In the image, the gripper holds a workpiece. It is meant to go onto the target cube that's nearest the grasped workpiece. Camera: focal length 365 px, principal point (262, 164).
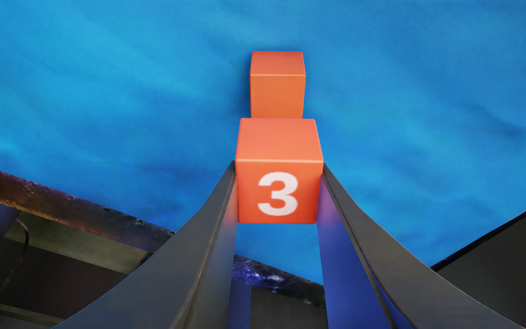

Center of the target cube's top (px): (277, 99)
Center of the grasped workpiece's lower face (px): (276, 148)
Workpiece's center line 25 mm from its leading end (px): (277, 186)
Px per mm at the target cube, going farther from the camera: 1.6
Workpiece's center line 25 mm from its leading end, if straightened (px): (277, 191)
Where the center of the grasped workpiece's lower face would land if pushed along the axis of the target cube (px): (275, 84)
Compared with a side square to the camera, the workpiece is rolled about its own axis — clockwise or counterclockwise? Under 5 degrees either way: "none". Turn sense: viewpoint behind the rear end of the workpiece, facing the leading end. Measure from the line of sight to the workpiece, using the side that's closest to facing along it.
none
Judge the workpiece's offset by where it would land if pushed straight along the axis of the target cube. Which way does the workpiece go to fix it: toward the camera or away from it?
Away from the camera, 9 mm.
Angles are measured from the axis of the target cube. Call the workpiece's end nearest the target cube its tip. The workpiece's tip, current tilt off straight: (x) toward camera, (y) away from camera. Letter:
y
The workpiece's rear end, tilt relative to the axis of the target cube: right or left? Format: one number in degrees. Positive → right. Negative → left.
0
